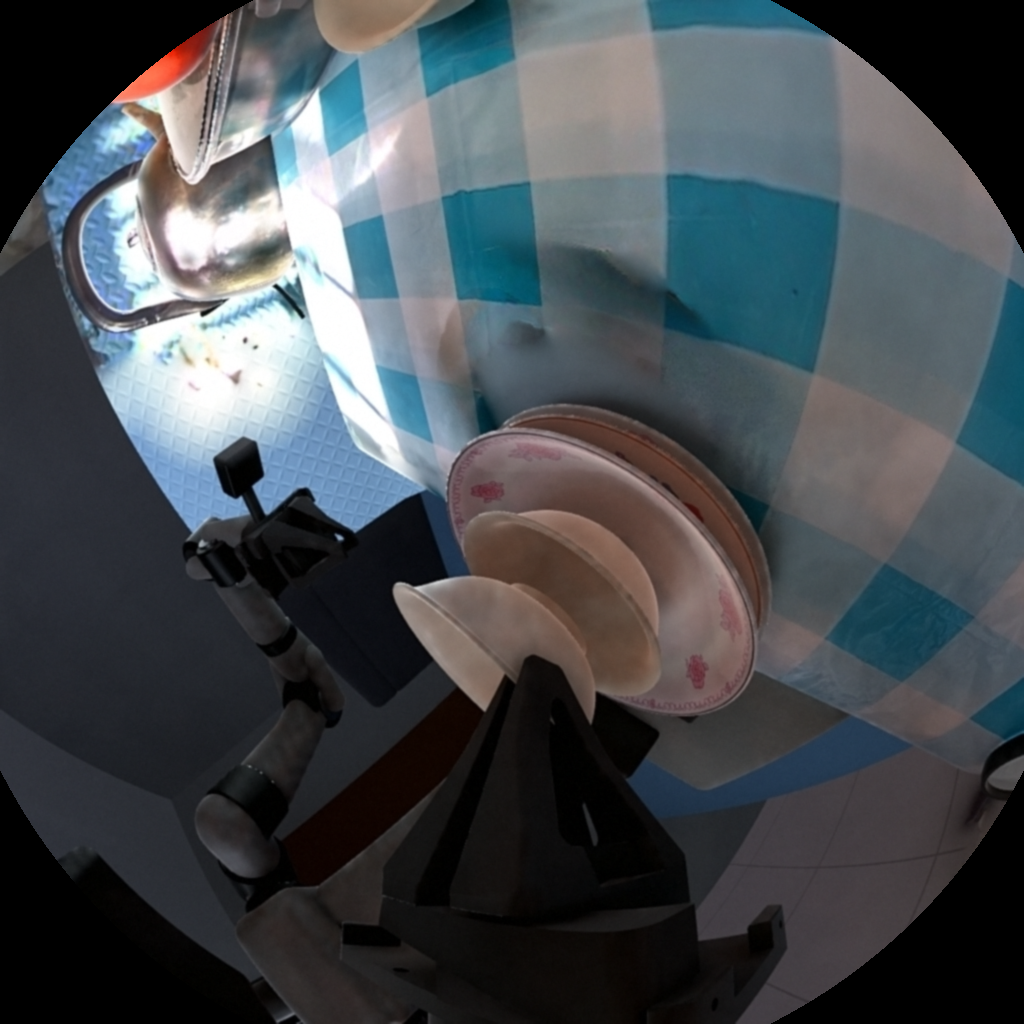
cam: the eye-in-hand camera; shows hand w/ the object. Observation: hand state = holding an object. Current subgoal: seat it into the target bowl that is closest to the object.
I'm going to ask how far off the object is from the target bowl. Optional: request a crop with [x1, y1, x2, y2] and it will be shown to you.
[420, 470, 730, 780]
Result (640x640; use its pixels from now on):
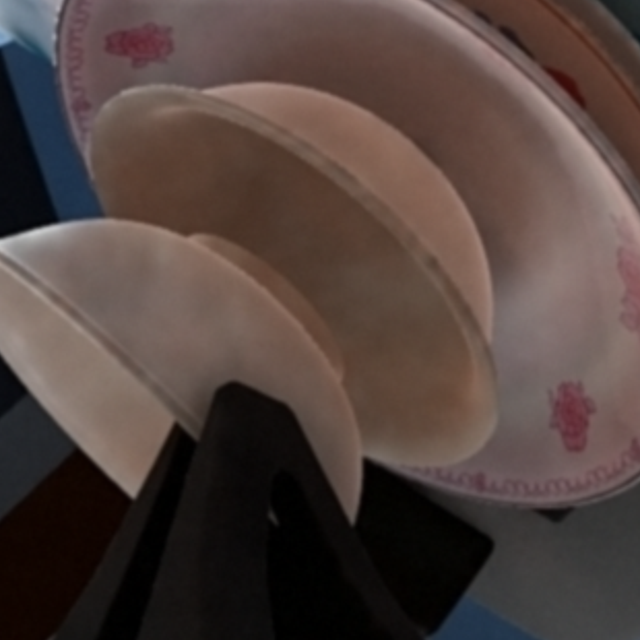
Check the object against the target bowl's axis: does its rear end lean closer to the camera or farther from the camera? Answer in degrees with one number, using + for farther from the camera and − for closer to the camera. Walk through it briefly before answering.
If it were straight, the object would be seen about 68° from end-on
It's seen about 68° from end-on
Its rear end leans 68 - 68 = 0°
So: 0
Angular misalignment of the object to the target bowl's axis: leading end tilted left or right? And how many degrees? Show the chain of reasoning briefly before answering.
Leading end at (259, 314)
30 mm back along its center line: (168, 406)
If it were straight, that would be at (170, 408)
The difference has a component of 2.8 px left
At about 4.63 px/mm, that's 2.8 / 4.63 = 0.6 mm
Its rear end leans asin(0.6 / 30) = 1° that way, so its leading end points right
So: right, 1 degree
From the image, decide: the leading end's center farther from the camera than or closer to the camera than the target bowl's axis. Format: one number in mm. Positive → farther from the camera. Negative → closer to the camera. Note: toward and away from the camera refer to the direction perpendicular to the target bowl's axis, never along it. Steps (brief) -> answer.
Leading end at (259, 314), target bowl at (271, 300)
Gap along the axis ≈ 2.9 mm
Pushed straight in, it lands at (266, 306)
Its miss has a component of 7.9 px farther from the camera
Scale that way ≈ 1.76 px/mm
Offset = 7.9 / 1.76 = 4.5 mm
So: 4.5
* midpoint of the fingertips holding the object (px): (237, 401)
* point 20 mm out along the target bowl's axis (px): (213, 362)
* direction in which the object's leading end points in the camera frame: [0.68, -0.55, 0.49]
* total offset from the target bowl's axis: 4.5 mm
